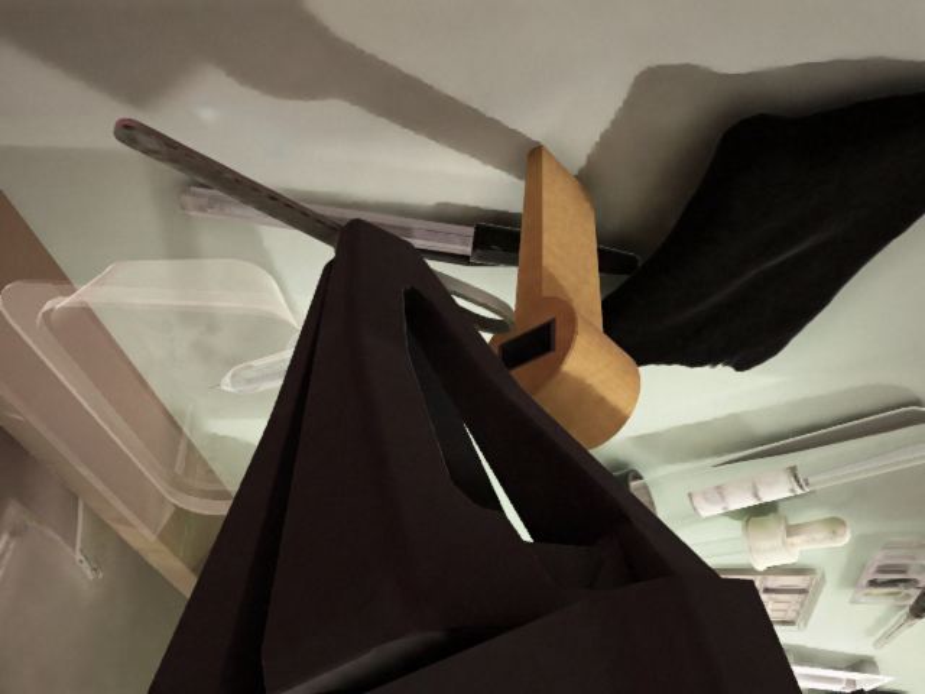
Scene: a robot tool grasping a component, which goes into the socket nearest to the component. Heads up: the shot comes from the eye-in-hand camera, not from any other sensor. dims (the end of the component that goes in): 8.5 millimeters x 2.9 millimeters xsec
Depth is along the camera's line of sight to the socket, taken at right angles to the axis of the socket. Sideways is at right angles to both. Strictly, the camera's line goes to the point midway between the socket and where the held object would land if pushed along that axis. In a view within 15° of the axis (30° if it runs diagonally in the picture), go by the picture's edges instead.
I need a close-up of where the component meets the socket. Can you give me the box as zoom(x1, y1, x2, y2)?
zoom(400, 260, 560, 420)
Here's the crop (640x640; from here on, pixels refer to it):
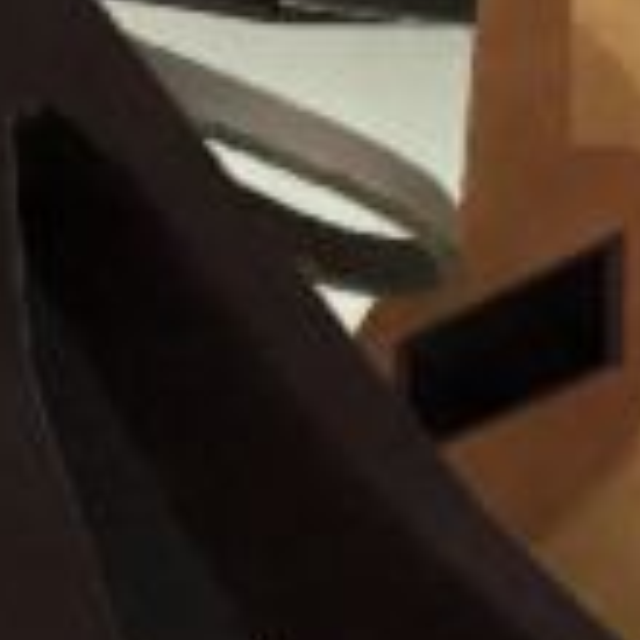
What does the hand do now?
Swing the component's back end 9 deg up in the image and 10 deg away from the camera, pivoting on its leading end. Twist it 2 deg counterclockwise, as seen from its back end. Shift the component 3 mm toward the camera. Then guide it straight in.
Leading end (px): [439, 263]
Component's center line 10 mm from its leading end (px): [307, 197]
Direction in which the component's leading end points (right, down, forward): [0.69, 0.31, 0.66]
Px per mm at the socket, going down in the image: 19.5
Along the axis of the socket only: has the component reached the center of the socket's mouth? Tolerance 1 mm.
No
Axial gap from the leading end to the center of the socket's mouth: 5 mm
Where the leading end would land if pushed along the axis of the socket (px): [495, 308]
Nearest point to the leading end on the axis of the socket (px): [448, 307]
